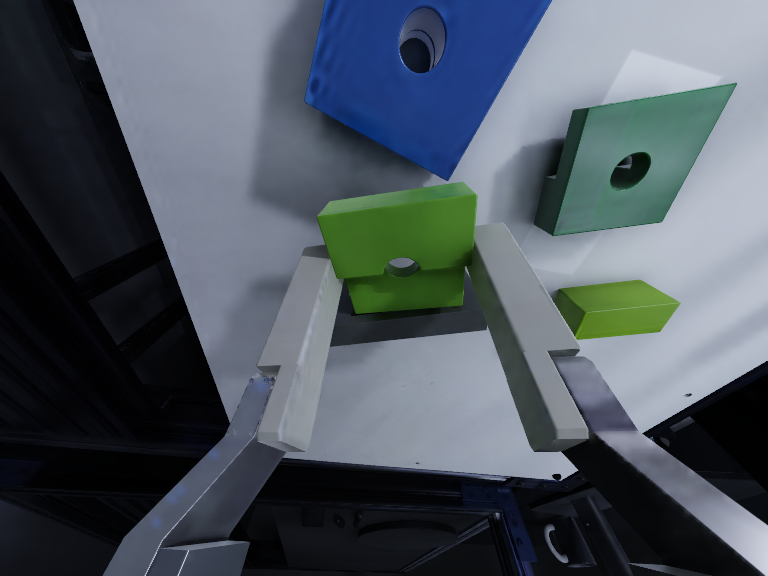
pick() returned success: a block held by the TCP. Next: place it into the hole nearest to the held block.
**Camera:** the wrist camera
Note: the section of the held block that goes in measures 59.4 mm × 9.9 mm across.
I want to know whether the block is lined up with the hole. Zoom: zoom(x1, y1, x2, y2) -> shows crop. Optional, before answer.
zoom(290, 130, 520, 360)
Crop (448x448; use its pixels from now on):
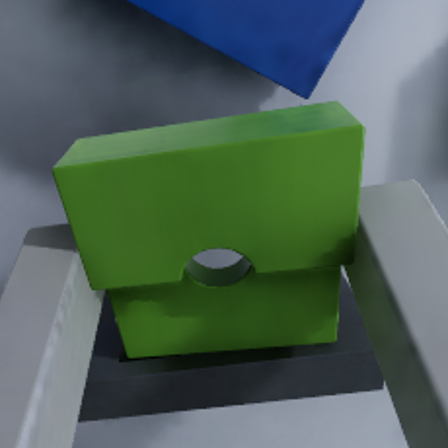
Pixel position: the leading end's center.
[228, 339]
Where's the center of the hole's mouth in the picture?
[218, 339]
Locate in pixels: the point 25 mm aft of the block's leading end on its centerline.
[219, 266]
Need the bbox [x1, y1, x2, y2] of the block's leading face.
[127, 320, 337, 358]
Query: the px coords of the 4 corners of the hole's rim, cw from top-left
[122, 340], [316, 316], [325, 338], [118, 362]
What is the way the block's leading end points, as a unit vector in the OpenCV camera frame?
[0.15, 0.80, 0.58]
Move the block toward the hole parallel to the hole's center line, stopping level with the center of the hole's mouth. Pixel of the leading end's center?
[228, 343]
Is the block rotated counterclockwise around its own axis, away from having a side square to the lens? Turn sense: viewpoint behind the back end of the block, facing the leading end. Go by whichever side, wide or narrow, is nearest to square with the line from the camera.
No
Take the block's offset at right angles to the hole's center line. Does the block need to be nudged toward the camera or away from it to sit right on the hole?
Away from it
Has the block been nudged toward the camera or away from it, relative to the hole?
Toward it
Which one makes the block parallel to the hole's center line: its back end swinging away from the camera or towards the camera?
Away
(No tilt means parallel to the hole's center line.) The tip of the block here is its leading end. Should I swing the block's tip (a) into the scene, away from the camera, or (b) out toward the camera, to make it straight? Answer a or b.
b
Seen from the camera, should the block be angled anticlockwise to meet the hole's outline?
Yes
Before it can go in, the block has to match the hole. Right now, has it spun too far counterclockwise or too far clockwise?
clockwise
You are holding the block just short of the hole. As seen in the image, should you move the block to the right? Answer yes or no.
No
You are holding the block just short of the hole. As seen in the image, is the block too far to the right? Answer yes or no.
Yes
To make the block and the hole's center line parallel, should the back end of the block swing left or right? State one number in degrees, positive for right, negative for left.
0
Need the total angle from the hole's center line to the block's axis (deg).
2
